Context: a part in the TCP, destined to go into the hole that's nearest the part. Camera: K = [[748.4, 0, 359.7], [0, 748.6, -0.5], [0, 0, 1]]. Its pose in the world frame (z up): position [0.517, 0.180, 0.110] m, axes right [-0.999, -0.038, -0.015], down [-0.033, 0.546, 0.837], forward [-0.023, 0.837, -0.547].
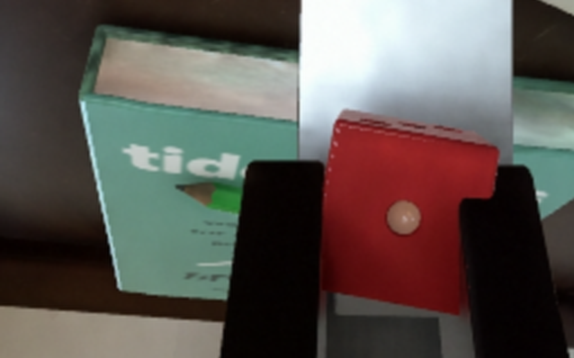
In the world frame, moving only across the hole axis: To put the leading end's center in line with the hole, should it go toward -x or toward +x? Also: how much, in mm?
-x, 1.2 mm

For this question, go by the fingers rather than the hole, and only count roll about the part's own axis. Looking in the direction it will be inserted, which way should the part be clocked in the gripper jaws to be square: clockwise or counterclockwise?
Counterclockwise

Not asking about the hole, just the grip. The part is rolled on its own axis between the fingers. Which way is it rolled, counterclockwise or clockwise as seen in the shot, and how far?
Clockwise, 10°

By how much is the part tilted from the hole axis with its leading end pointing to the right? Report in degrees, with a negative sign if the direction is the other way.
0

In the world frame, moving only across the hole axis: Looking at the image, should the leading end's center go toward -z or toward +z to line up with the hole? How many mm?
+z, 6.7 mm

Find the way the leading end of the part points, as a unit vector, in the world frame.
[-0.04, 0.88, -0.48]

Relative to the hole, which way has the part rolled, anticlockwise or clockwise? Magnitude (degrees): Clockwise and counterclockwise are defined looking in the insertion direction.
clockwise, 9°

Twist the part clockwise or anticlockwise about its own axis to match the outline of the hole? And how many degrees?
anticlockwise, 9°

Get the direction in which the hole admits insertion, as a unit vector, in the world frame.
[-0.04, 0.88, -0.47]

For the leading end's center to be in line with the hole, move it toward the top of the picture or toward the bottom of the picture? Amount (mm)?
down, 7.6 mm

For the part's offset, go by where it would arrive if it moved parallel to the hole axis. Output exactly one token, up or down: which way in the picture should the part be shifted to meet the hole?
down

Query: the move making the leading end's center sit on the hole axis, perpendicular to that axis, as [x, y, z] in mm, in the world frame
[-1.2, 3.6, 6.7]

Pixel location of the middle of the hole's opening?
[403, 245]

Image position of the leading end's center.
[397, 188]

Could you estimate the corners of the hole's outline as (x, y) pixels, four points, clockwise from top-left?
[336, 174], [472, 176], [472, 317], [334, 315]

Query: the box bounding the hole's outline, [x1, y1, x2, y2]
[334, 174, 472, 317]

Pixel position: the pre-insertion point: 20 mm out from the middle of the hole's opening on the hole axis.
[413, 299]

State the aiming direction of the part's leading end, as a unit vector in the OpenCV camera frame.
[0.01, 0.08, 1.00]

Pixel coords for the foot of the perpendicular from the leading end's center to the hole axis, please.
[407, 262]

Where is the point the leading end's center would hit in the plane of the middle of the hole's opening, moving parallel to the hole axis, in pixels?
[395, 177]
